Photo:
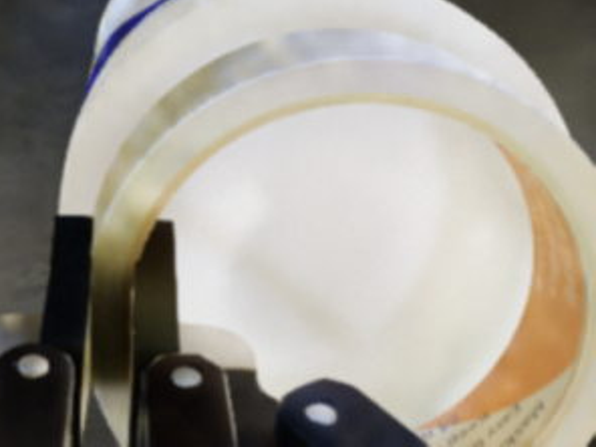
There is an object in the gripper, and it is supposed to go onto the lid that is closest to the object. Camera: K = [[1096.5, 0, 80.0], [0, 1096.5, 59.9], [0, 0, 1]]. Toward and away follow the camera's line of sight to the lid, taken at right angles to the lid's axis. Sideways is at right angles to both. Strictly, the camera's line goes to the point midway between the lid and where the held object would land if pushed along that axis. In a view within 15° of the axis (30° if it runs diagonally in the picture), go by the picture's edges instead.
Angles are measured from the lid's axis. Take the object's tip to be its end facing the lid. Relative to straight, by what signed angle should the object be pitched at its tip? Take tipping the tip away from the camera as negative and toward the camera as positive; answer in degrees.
-3°
